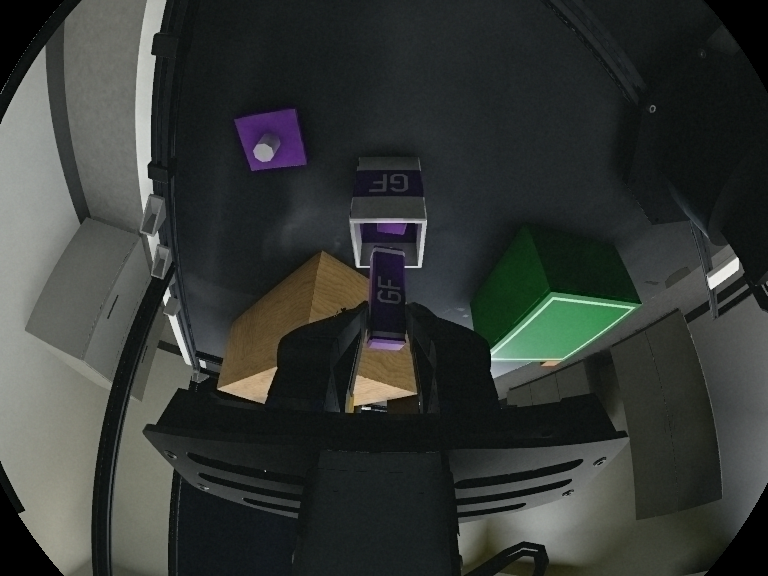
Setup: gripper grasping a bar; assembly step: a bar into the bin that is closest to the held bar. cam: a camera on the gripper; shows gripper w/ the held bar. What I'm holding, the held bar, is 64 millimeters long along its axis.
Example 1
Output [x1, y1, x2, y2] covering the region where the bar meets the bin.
[290, 190, 490, 390]
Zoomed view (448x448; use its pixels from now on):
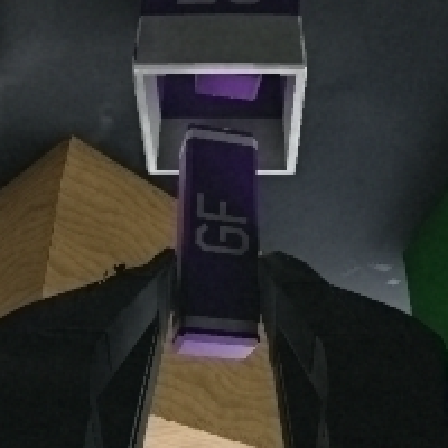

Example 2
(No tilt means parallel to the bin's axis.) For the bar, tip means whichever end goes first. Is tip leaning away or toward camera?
toward

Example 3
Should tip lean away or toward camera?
away

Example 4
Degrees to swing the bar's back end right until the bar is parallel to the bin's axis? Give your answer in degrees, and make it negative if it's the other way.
-0.3

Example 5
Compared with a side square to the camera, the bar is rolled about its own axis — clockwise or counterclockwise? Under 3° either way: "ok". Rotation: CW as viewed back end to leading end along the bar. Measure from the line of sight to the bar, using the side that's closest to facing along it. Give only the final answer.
Clockwise

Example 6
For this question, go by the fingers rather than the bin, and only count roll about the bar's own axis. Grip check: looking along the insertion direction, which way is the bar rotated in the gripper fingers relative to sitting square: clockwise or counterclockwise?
Clockwise

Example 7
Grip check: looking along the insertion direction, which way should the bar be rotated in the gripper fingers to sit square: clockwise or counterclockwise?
Counterclockwise

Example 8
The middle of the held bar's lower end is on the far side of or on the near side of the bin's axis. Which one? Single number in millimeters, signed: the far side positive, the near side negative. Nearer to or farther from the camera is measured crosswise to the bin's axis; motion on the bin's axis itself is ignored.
-7.5

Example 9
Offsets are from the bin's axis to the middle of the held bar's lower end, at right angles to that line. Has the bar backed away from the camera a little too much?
No
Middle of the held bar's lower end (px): [218, 137]
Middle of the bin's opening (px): [220, 125]
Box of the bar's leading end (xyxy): [179, 119, 257, 155]
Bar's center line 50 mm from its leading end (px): [215, 297]
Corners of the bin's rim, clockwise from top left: [142, 74], [296, 74], [286, 170], [155, 170]
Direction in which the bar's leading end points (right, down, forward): [0.02, -0.87, 0.50]
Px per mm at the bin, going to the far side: 2.2

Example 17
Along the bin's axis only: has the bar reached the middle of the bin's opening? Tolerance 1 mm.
No
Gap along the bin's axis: 11.7 mm
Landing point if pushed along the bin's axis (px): [218, 108]
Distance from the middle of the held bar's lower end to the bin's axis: 7.6 mm
